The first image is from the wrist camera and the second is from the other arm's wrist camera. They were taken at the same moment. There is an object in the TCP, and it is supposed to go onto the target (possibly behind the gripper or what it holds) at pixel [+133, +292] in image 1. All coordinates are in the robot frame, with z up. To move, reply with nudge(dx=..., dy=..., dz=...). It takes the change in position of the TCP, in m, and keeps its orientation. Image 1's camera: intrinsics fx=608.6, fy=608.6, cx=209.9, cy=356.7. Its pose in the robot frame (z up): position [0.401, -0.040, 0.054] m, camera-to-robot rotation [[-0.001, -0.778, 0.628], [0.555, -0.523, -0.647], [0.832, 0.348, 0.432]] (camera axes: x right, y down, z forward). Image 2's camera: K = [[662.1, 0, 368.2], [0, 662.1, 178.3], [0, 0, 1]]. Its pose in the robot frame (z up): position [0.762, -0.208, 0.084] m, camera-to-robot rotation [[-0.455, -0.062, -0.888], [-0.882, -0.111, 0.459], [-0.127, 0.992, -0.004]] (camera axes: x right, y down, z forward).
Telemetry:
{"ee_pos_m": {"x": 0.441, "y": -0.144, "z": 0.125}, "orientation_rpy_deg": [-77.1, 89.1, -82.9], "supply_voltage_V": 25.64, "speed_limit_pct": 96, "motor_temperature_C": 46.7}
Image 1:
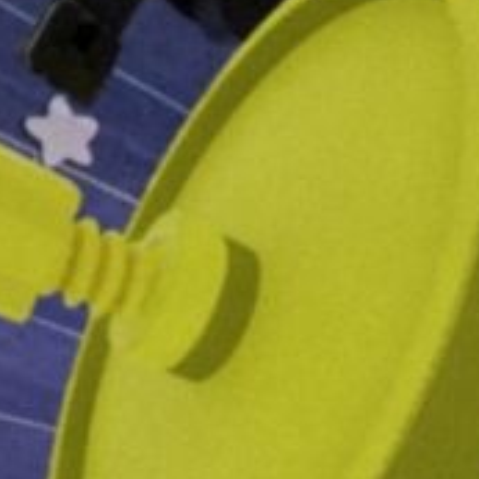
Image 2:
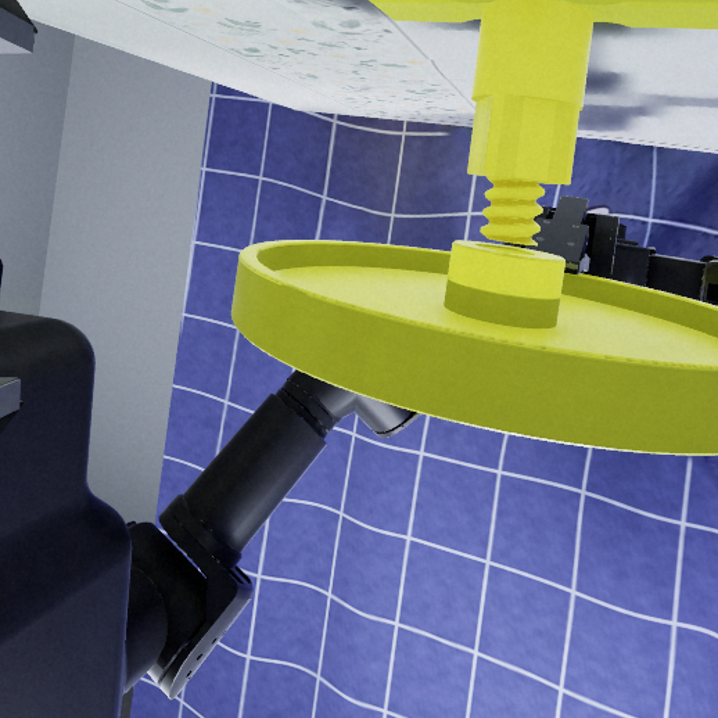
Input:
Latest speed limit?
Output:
96%
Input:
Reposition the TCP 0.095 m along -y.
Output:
nudge(dx=0.000, dy=-0.095, dz=0.000)
